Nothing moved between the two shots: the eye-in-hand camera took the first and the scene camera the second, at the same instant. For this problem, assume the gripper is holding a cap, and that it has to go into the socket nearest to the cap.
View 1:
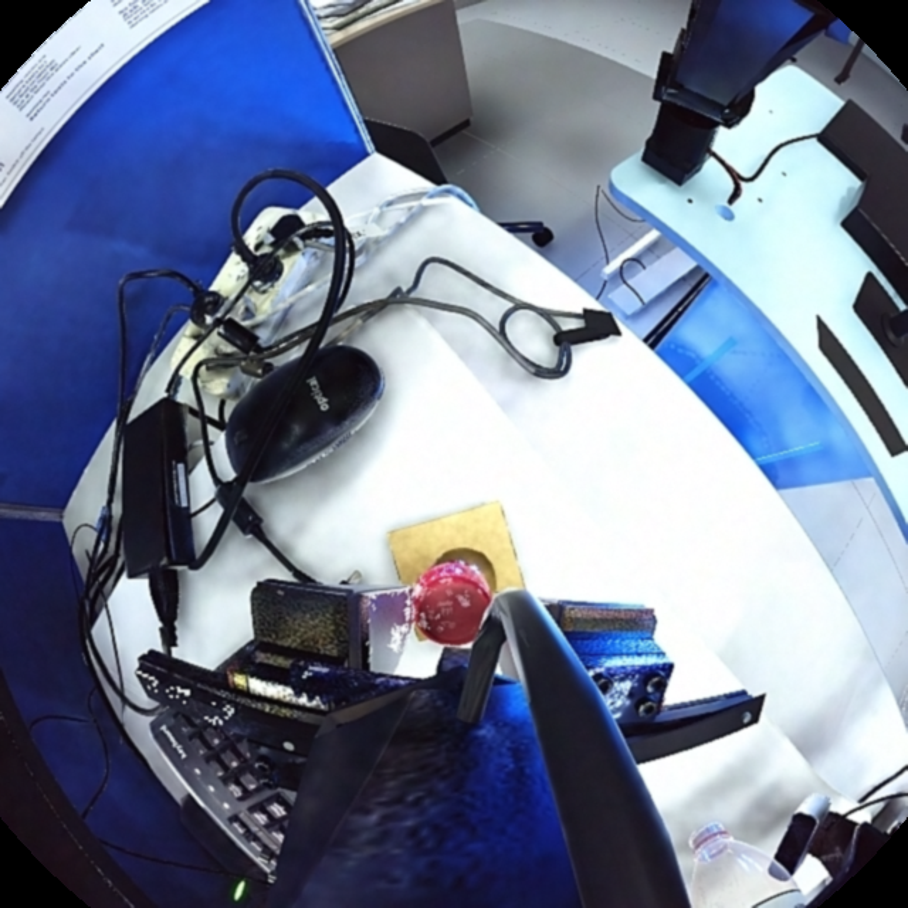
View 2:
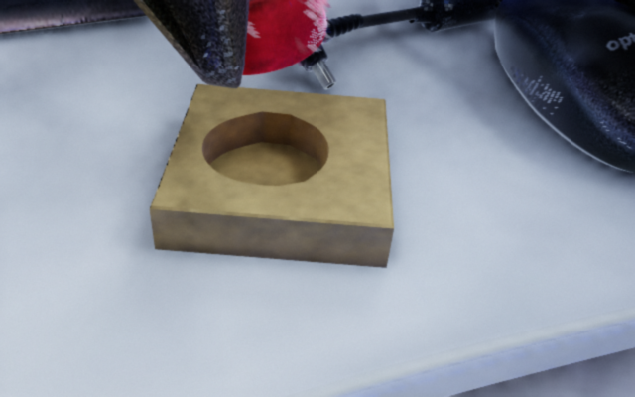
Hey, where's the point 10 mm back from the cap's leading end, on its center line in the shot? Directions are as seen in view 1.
(451, 603)
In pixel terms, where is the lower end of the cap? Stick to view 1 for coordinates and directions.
(451, 594)
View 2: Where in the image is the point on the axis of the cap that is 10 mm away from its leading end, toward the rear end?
(260, 5)
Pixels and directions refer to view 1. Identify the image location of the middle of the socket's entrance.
(462, 581)
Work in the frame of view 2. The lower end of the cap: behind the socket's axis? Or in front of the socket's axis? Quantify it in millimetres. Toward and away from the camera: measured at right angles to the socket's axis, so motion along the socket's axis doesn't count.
0.6 mm behind
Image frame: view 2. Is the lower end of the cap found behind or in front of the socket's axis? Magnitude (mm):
0.6 mm behind
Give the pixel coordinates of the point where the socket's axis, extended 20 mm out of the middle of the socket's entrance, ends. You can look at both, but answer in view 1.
(456, 588)
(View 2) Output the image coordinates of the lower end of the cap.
(269, 42)
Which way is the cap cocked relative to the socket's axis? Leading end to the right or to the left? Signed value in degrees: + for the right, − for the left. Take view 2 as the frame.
13
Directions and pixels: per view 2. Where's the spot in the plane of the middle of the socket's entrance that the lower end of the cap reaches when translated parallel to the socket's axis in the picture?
(267, 145)
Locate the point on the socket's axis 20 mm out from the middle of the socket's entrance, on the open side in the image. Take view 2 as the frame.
(268, 84)
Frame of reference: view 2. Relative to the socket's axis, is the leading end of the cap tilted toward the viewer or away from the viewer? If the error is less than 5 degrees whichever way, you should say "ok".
ok
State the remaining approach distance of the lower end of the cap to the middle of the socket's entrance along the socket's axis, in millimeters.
31.6 mm
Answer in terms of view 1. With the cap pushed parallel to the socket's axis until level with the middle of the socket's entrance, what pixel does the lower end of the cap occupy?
(461, 582)
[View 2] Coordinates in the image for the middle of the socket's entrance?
(267, 146)
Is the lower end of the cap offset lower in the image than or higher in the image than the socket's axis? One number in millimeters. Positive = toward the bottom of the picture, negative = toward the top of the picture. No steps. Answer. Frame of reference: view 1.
0.2
